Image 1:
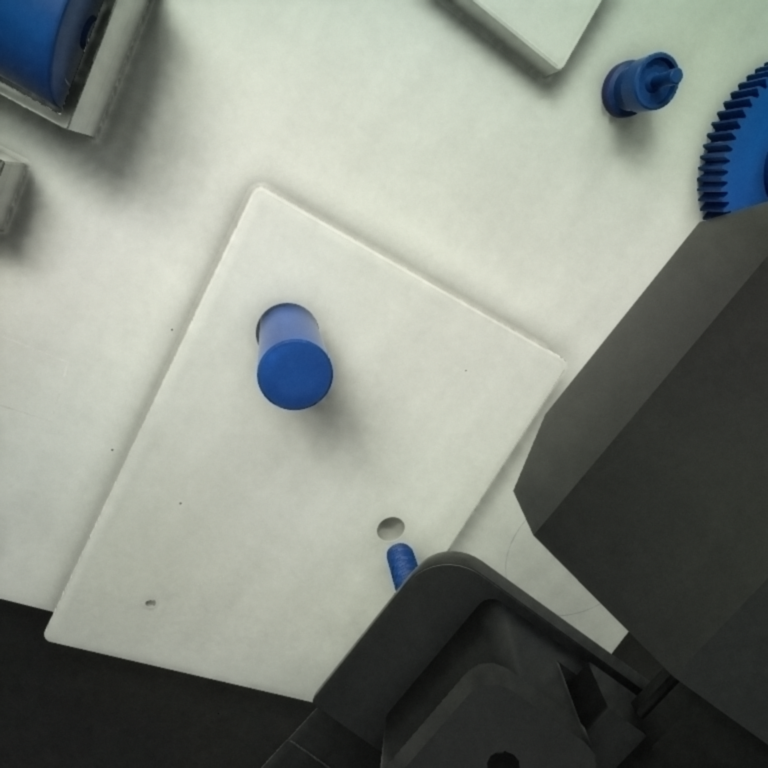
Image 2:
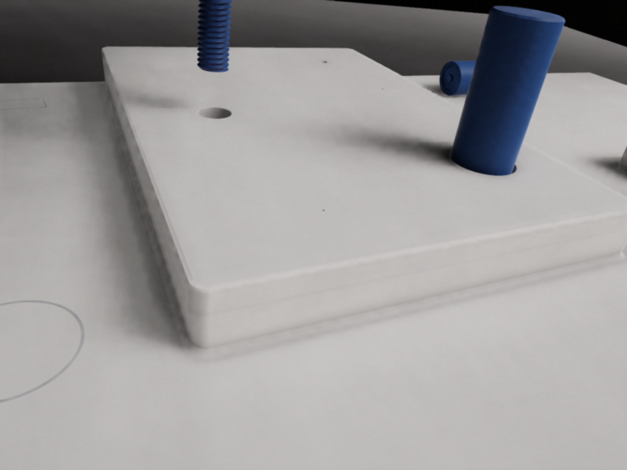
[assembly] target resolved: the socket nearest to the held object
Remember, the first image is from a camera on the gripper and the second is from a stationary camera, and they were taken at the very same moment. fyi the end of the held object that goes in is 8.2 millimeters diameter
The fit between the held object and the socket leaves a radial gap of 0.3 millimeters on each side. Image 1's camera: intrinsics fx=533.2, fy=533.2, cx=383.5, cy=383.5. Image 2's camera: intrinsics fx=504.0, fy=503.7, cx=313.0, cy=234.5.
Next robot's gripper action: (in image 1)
It's lined up and straight, so slide it straight in.
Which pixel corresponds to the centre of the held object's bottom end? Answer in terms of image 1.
(399, 553)
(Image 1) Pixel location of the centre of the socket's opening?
(391, 529)
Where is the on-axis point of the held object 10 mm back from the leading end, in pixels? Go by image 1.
(406, 575)
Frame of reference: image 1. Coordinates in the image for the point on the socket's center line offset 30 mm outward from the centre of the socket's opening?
(414, 594)
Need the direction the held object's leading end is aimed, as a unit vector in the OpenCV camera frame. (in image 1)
[-0.18, -0.32, 0.93]
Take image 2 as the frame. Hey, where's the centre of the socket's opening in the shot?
(214, 112)
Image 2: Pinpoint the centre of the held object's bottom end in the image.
(213, 68)
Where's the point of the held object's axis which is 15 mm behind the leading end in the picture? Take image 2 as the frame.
(214, 7)
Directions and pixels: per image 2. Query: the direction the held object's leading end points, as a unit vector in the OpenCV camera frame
[-0.13, 0.84, 0.52]
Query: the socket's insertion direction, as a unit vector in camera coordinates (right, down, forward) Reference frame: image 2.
[-0.10, 0.84, 0.53]
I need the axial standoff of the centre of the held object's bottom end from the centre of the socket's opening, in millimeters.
12.0 mm
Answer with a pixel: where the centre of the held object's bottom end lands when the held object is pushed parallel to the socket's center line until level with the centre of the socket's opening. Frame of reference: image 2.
(213, 112)
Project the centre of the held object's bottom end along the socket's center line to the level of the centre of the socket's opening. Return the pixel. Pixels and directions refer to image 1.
(391, 530)
